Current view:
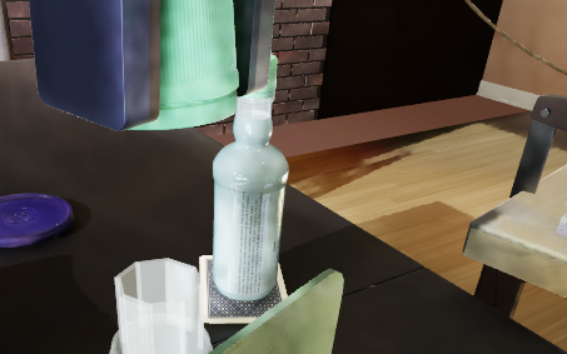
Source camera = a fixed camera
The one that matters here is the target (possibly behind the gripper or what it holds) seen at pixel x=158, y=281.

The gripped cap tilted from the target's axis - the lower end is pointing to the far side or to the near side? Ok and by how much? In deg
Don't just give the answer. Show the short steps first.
If it were straight, the gripped cap would be seen about 73° from end-on
It's seen about 78° from end-on
Its back end leans 78 - 73 = 5° to the far side, so its lower end points to the near side
Final answer: 5 degrees to the near side
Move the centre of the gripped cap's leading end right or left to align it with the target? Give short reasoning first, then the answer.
Lower end at (170, 113), target at (158, 281)
Gap along the axis ≈ 40.0 mm
Pushed straight on, it lands at (174, 291)
Its miss has a component of 15.5 px right
Scale that way ≈ 4.48 px/mm
Offset = 15.5 / 4.48 = 3.5 mm
Final answer: left
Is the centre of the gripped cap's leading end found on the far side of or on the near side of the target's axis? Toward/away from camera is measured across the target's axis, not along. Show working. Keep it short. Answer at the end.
Lower end at (170, 113), target at (158, 281)
Gap along the axis ≈ 40.0 mm
Pushed straight on, it lands at (174, 291)
Its miss has a component of 10.9 px to the near side
Scale that way ≈ 2.49 px/mm
Offset = 10.9 / 2.49 = 4.4 mm
Final answer: near side
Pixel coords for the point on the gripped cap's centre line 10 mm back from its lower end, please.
(164, 56)
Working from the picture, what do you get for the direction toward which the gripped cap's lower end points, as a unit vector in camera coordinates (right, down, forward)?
[0.06, 0.89, 0.44]
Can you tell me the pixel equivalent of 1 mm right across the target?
4.4
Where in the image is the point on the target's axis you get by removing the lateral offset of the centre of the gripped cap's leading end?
(152, 106)
